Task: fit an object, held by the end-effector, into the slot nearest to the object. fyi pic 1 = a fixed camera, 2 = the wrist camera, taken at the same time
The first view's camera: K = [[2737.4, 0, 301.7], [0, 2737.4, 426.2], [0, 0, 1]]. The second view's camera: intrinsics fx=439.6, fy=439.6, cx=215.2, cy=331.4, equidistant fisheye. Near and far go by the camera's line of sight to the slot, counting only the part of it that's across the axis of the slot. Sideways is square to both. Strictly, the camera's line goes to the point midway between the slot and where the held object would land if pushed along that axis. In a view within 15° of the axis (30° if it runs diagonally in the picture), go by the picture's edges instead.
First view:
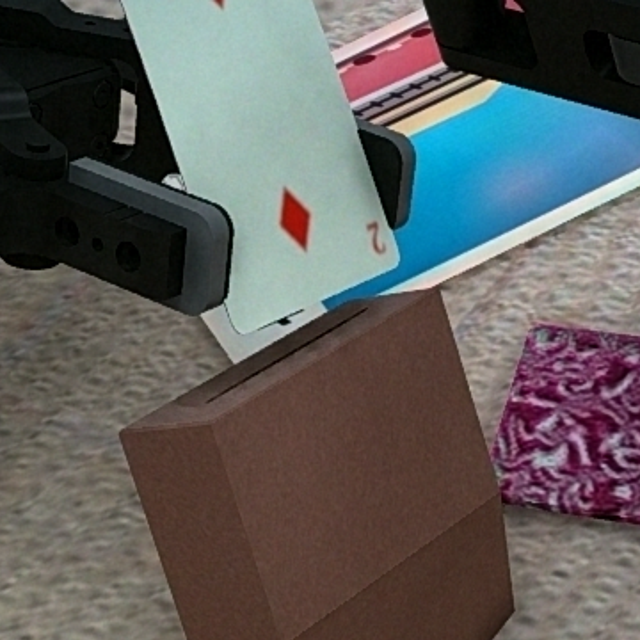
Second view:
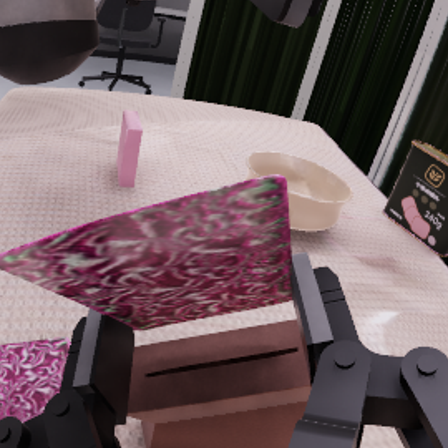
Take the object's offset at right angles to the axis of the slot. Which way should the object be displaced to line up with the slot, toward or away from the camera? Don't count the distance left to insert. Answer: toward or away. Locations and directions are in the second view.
toward
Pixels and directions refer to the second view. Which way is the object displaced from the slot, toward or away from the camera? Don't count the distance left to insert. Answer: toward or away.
away
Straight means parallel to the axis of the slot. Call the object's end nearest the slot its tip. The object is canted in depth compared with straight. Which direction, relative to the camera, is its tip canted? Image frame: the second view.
Away from the camera
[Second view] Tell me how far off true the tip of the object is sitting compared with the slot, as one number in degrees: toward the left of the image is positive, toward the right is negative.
-5°
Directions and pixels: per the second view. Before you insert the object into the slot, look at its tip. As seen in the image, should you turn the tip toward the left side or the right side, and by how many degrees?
The left side, 5 degrees
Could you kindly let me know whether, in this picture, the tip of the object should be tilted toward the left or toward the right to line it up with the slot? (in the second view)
The tip should be tilted toward the left.
